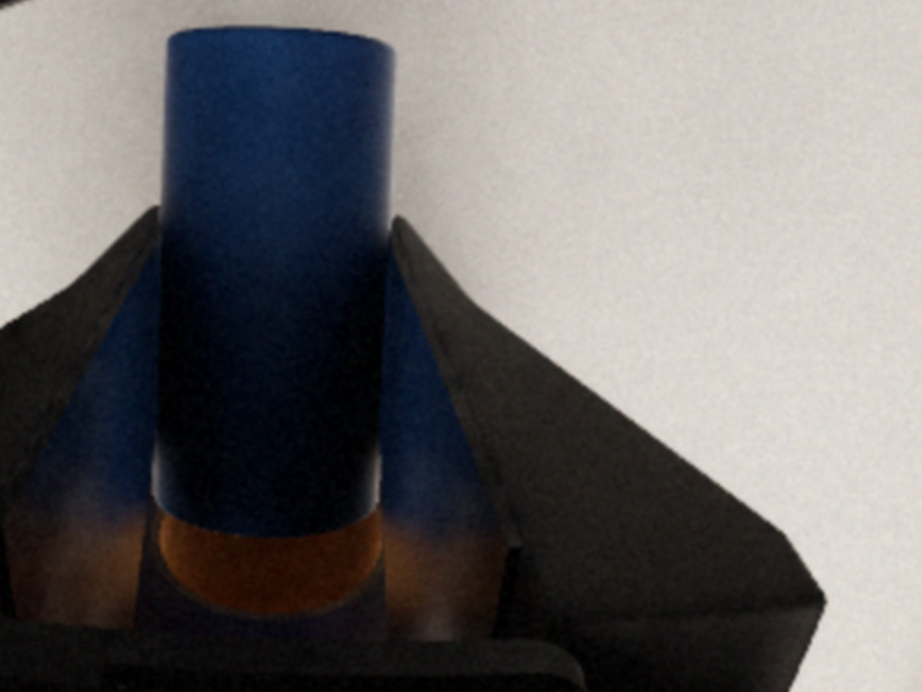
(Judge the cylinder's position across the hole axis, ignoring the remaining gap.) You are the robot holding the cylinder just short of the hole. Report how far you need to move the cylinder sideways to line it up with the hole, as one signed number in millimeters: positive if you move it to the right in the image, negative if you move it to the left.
+1 mm

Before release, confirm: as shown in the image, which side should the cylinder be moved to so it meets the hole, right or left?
Right

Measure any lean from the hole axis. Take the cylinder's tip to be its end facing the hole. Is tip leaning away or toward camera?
toward

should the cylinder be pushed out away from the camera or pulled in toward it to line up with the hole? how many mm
pushed out away from the camera, 2 mm

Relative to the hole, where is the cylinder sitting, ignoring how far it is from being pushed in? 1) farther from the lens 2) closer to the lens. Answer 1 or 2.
2

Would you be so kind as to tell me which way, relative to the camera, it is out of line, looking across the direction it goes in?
Toward the camera
